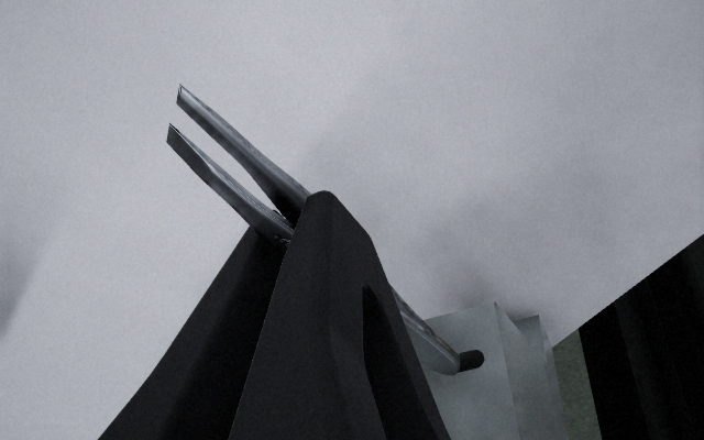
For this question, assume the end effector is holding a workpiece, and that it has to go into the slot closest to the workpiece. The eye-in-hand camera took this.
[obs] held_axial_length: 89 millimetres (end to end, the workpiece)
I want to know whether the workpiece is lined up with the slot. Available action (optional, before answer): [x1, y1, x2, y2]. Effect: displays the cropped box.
[410, 310, 530, 430]
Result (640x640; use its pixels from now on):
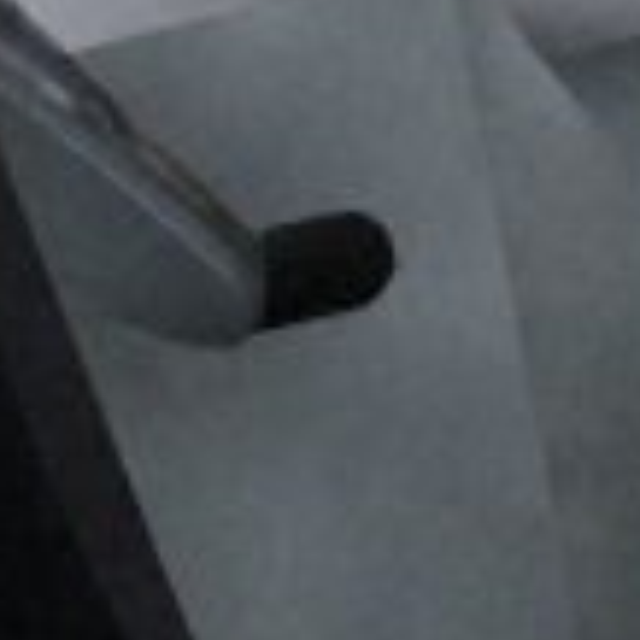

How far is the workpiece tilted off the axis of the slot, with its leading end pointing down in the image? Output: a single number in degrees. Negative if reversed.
+7

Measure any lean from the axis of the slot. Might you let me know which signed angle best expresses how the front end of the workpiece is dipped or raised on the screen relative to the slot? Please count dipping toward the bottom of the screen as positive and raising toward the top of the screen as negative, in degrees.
+7°

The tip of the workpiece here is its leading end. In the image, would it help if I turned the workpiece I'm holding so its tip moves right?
No

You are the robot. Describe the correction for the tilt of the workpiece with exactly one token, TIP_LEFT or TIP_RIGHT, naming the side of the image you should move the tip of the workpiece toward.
TIP_LEFT

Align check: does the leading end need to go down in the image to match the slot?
No
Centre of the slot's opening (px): [288, 274]
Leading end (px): [227, 329]
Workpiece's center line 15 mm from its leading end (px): [64, 178]
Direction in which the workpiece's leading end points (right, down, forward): [0.48, 0.50, 0.73]
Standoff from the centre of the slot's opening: 0.0010 m
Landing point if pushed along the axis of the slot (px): [235, 335]
